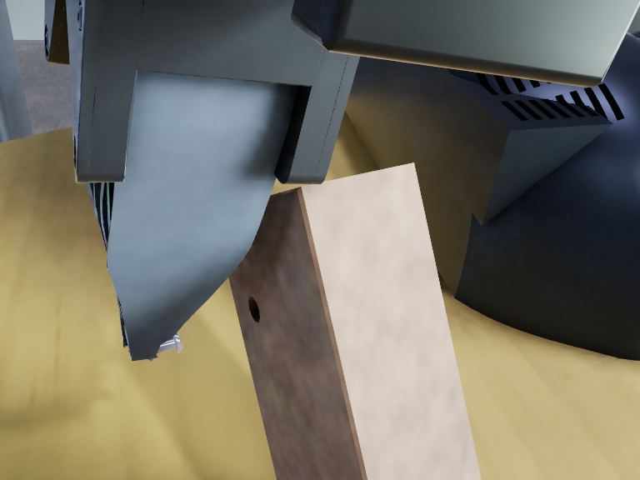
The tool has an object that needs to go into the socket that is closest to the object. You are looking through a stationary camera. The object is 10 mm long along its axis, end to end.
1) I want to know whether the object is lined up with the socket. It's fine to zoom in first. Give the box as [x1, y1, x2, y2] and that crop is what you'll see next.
[150, 240, 290, 380]
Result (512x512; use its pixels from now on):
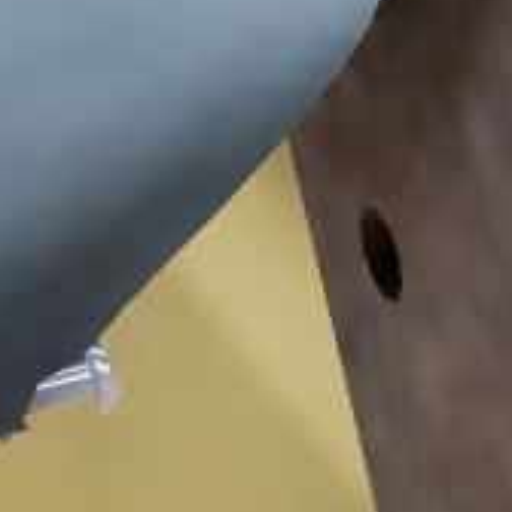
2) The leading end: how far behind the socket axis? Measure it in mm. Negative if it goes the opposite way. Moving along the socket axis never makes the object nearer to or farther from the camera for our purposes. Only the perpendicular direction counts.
10.3
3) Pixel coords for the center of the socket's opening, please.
(380, 254)
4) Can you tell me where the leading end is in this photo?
(115, 365)
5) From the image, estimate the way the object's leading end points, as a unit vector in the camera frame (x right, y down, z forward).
[0.86, -0.21, 0.46]
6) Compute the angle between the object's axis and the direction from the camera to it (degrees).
78°
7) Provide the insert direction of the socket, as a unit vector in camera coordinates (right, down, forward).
[0.86, -0.23, 0.46]
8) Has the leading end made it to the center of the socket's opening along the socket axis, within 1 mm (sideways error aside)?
No
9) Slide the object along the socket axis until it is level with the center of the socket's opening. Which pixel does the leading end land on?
(339, 295)
